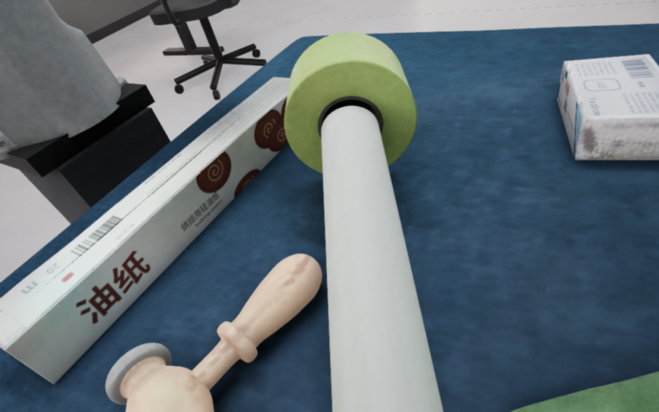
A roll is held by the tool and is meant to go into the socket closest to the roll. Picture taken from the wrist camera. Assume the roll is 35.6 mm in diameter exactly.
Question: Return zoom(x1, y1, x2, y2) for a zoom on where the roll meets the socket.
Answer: zoom(240, 70, 480, 310)
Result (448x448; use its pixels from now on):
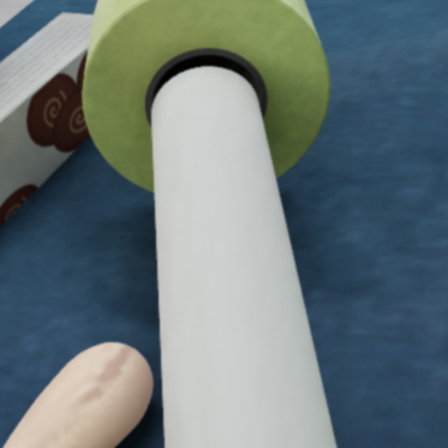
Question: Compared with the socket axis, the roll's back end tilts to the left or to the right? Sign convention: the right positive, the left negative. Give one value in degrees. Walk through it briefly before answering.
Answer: Leading end at [205, 113]
50 mm back along its center line: [218, 218]
If it were straight, that would be at [214, 209]
The difference has a component of 3.4 px to the right
At about 3.59 px/mm, that's 3.4 / 3.59 = 0.9 mm
Its back end leans asin(0.9 / 50) = 1° that way, so its leading end points to the left
Answer: 1
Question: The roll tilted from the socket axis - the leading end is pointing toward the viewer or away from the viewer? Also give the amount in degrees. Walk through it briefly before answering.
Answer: Leading end at [205, 113]
50 mm back along its center line: [218, 218]
If it were straight, that would be at [214, 209]
The difference has a component of 9.4 px away from the viewer
At about 2.76 px/mm, that's 9.4 / 2.76 = 3.4 mm
Its back end leans asin(3.4 / 50) = 4° that way, so its leading end points toward the viewer
Answer: toward, 4°
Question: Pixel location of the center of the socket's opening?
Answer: [206, 105]
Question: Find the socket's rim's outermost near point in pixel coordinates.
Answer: [201, 55]
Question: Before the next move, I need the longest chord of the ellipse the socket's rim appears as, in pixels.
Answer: 109 px
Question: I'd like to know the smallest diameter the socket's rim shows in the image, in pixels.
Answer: 95 px
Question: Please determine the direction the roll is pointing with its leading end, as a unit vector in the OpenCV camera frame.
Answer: [-0.04, -0.72, 0.69]
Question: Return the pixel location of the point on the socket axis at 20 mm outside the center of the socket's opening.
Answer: [209, 138]
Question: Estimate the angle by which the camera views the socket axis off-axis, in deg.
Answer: 31°
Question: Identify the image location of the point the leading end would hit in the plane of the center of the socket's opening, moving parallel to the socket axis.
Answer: [204, 104]
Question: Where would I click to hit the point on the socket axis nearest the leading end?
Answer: [207, 114]
